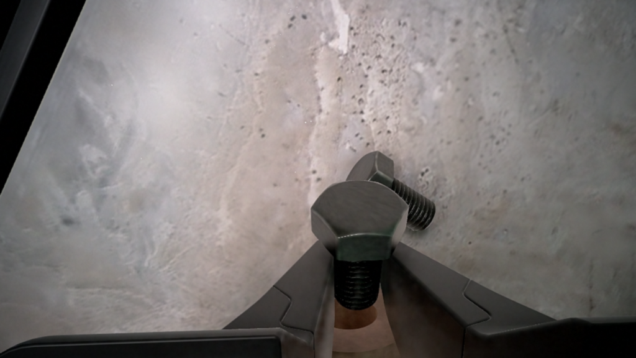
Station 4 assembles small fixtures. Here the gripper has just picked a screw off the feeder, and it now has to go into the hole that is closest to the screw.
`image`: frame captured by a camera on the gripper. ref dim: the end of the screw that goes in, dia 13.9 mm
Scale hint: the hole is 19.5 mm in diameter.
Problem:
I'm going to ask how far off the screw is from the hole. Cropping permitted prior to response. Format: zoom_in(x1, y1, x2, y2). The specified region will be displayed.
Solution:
zoom_in(220, 98, 480, 358)
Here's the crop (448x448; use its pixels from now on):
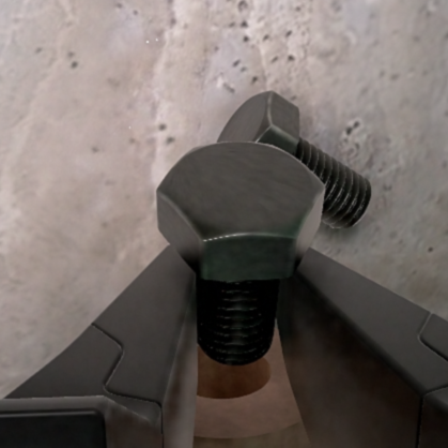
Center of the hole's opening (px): (220, 369)
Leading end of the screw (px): (234, 336)
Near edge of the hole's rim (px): (219, 399)
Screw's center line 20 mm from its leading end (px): (239, 251)
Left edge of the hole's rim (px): (169, 368)
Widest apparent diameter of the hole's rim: 102 px
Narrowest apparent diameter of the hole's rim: 55 px
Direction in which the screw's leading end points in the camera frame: [0.02, 0.82, 0.57]
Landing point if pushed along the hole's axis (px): (235, 400)
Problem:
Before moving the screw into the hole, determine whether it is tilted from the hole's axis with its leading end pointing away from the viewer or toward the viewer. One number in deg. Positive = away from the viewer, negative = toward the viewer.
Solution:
+23.3
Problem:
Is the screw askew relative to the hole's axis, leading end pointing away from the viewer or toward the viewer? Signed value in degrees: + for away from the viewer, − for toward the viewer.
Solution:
+23.3
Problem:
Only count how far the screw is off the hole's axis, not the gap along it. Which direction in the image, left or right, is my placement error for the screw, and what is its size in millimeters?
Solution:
Right, 3 mm
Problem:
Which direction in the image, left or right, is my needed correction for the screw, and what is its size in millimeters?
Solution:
Left, 3 mm
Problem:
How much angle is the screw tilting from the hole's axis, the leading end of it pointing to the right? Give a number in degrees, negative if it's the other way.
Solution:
-2.3
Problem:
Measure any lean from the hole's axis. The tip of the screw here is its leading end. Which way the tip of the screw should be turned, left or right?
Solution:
It should be turned to the right.
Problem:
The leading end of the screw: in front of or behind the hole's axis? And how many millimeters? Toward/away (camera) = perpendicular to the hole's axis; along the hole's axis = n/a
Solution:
10 mm in front
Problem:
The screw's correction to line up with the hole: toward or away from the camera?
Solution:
Away
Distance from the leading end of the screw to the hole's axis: 10 mm
